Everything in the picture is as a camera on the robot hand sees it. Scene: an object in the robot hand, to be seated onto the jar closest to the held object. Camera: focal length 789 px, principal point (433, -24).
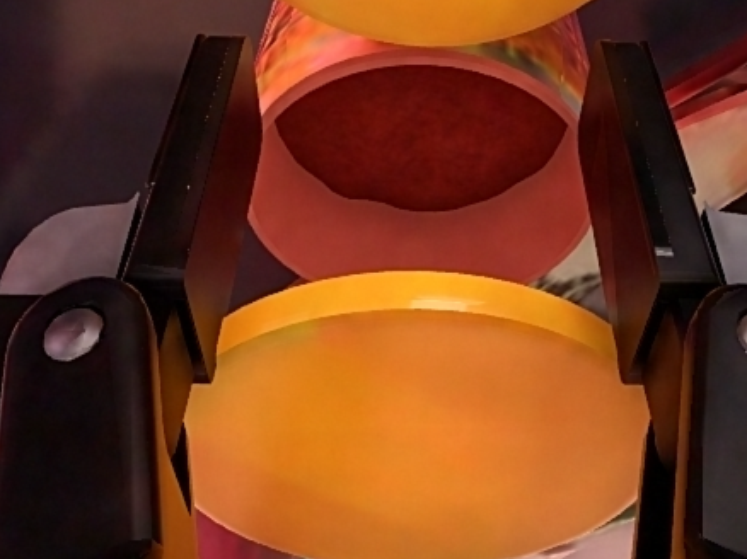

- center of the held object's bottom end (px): (413, 427)
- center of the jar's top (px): (420, 198)
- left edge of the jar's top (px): (238, 194)
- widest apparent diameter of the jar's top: 363 px
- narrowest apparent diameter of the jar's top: 252 px
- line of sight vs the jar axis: 48.3 degrees
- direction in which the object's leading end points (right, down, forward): [-0.01, -0.54, 0.84]
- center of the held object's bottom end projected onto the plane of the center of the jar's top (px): (418, 217)

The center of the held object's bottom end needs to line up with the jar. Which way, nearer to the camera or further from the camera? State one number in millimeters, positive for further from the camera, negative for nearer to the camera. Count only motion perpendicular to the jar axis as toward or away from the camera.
-4.9

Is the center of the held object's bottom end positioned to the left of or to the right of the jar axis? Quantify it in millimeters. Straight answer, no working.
left, 0.2 mm

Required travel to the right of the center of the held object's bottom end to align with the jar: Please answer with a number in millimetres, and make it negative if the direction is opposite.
+0.2

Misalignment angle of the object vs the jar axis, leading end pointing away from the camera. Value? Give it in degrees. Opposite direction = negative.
-0.1

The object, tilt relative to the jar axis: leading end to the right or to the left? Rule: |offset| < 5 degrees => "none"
none
